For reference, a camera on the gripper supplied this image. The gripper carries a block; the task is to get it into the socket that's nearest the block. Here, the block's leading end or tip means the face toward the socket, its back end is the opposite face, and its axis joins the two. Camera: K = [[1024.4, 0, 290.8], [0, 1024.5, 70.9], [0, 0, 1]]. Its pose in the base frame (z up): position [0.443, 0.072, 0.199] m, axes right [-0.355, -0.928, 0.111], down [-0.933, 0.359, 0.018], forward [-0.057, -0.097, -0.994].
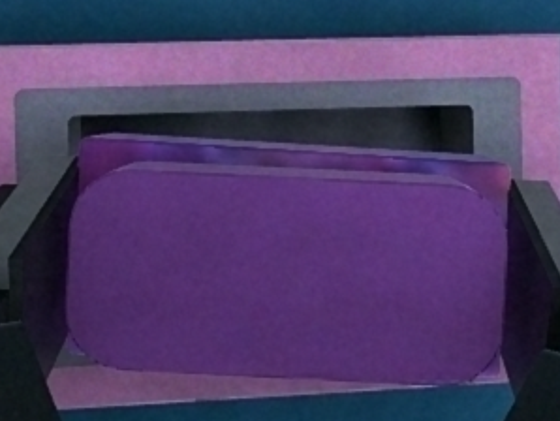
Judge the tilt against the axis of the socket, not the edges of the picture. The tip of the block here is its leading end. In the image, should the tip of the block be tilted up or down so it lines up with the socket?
up

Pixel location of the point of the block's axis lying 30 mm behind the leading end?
x=291, y=269

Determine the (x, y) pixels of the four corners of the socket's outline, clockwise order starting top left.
x=67, y=115, x=472, y=103, x=477, y=317, x=73, y=338

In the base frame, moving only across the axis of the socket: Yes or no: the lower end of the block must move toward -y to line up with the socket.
No

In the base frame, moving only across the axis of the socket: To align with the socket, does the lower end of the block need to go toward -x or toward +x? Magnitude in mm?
+x, 2.9 mm

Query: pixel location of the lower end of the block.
x=292, y=238

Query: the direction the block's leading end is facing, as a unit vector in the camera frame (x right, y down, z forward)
[0.00, 0.02, 1.00]

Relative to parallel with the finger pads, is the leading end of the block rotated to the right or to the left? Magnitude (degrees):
Left, 0.3 degrees

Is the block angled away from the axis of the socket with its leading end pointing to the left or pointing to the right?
Right

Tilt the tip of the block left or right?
Left

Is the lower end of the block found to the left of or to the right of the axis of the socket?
Right

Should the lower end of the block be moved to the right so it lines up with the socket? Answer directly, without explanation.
No

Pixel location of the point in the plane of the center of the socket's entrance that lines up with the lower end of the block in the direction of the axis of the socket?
x=289, y=233

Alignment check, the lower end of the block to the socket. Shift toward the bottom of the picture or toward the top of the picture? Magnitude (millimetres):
Up, 2.4 mm

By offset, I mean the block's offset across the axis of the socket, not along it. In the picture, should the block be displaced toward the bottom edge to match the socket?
No

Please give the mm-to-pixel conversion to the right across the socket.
6.0

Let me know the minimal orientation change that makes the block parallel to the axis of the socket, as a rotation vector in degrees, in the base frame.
[5, -5, 0]

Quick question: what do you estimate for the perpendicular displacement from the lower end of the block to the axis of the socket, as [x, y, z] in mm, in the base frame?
[2.9, 1.0, 0.0]

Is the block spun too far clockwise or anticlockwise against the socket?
clockwise

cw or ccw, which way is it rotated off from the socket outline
cw

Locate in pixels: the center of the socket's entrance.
x=277, y=219

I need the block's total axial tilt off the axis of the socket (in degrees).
7.0 degrees
